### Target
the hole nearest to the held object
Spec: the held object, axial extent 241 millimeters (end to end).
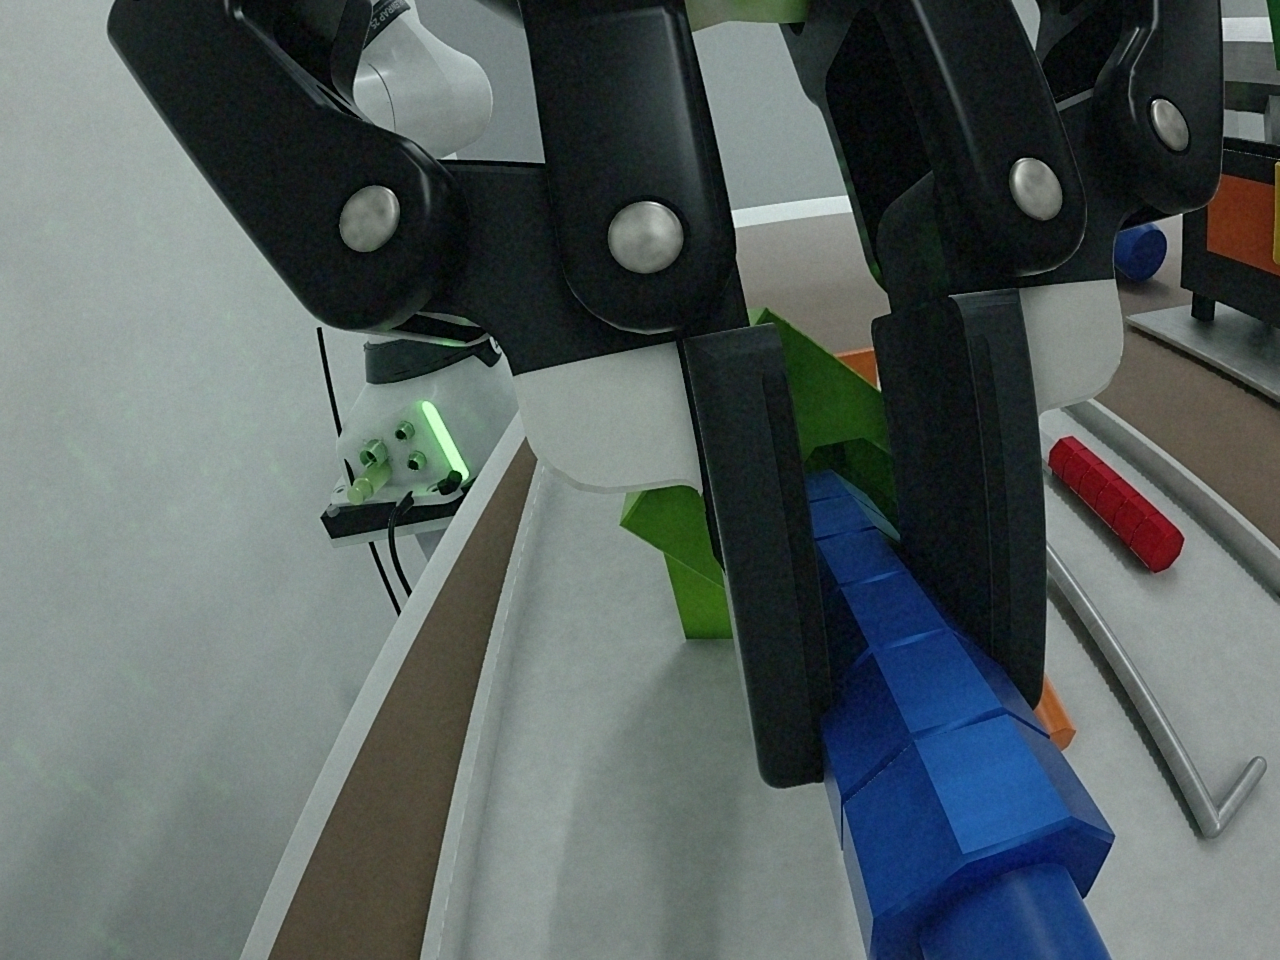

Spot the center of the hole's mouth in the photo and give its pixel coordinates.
[850, 505]
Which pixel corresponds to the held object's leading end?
[813, 526]
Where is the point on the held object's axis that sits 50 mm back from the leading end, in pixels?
[949, 802]
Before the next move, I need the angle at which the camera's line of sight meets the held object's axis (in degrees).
27 degrees
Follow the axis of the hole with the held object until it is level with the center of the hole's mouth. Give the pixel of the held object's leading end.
[811, 523]
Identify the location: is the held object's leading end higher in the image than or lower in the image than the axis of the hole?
lower
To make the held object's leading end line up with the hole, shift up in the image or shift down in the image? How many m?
up, 0.003 m
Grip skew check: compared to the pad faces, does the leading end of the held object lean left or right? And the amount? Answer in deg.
right, 1 degree
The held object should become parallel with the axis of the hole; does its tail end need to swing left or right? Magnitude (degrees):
0 degrees
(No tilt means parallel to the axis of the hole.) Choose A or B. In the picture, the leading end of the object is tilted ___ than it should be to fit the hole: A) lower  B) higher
B
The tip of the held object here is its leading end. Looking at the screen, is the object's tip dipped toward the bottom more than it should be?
No
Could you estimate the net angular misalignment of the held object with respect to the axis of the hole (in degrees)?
4 degrees
